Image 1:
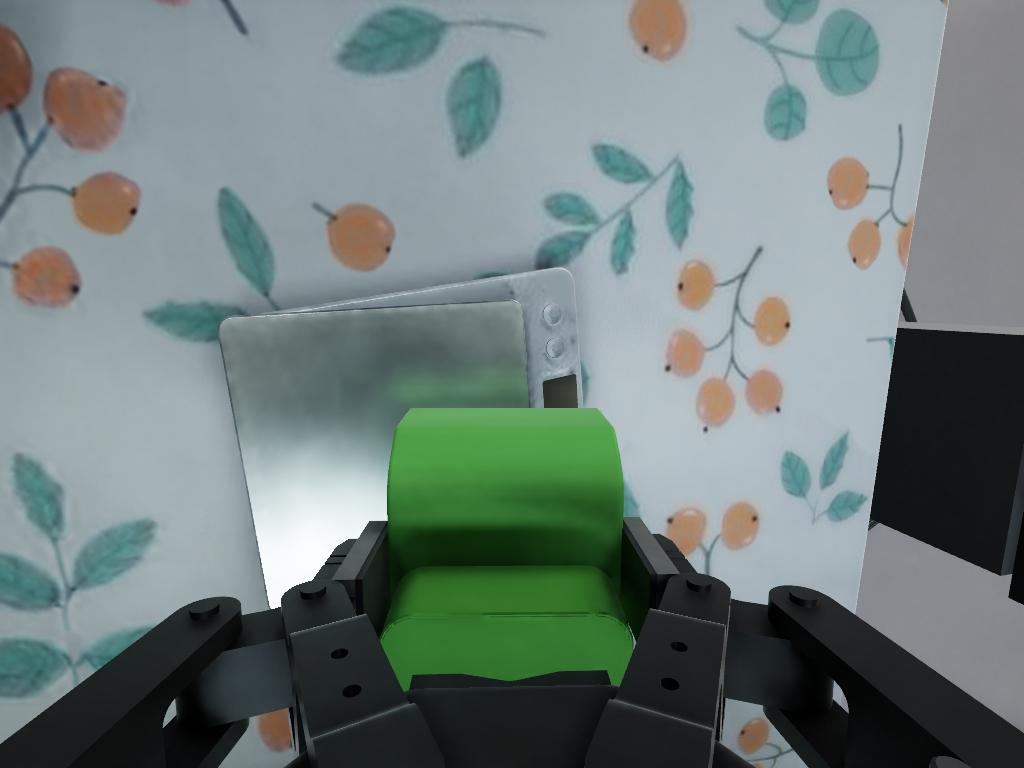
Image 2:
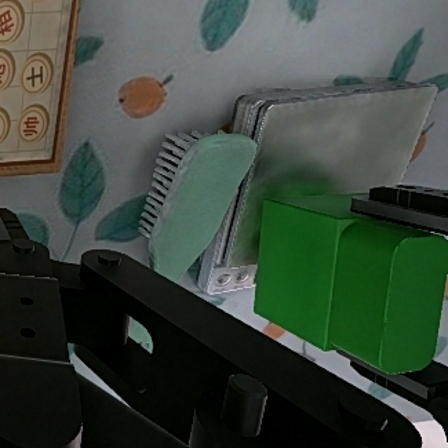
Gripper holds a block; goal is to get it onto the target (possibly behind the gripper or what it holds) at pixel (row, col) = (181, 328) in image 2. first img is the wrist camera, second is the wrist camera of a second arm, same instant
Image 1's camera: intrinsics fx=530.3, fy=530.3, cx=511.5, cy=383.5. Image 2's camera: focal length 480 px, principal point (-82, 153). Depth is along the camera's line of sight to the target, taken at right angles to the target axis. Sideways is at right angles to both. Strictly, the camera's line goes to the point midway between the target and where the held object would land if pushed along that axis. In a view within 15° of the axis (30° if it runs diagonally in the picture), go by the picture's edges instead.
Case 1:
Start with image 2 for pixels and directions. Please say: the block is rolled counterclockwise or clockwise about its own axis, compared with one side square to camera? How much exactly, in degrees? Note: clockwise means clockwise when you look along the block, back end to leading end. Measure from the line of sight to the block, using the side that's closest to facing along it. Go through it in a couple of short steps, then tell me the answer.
Across its leading end, its midline runs from (303, 307) to (316, 194)
Square to the camera, that would run from (286, 305) to (333, 197)
So it's rolled about 21° counterclockwise
Final answer: Counterclockwise, 21°
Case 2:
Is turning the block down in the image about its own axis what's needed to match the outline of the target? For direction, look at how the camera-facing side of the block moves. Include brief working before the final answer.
Across its leading end, its midline runs from (303, 307) to (316, 194)
Matched to the target, that would run from (308, 307) to (311, 195)
So it's rolled about 5° up in the image
Final answer: Yes
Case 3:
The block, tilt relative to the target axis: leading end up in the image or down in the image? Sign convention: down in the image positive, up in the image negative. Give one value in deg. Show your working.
Leading end at (309, 252)
50 mm back along its center line: (421, 292)
If it were straight, that would be at (415, 317)
The difference has a component of 26.3 px up in the image
At about 2.46 px/mm, that's 26.3 / 2.46 = 10.7 mm
Its back end leans asin(10.7 / 50) = 12° that way, so its leading end points down in the image
Final answer: 12
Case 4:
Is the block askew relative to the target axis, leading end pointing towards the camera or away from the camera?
Away
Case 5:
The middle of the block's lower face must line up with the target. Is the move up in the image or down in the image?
Up
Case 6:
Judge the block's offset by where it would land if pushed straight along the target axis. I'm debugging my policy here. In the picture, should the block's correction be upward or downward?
Upward
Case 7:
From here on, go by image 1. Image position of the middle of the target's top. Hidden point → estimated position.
(397, 453)
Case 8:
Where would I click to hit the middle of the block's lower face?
(504, 498)
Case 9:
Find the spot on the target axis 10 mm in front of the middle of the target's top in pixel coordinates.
(399, 461)
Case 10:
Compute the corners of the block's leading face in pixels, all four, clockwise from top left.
(408, 407), (599, 407), (593, 583), (414, 584)
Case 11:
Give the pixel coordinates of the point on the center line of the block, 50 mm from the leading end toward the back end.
(506, 578)
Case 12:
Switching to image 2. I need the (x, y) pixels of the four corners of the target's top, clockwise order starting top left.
(265, 104), (442, 83), (380, 244), (225, 270)
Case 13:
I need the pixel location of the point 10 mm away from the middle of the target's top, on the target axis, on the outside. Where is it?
(347, 189)
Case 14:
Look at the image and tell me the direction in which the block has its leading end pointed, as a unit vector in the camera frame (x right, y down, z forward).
[-0.16, -0.14, 0.98]
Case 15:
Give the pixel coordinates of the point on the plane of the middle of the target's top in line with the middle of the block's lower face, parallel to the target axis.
(286, 237)
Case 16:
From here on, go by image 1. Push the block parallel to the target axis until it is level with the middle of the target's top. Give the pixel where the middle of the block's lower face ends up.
(494, 484)
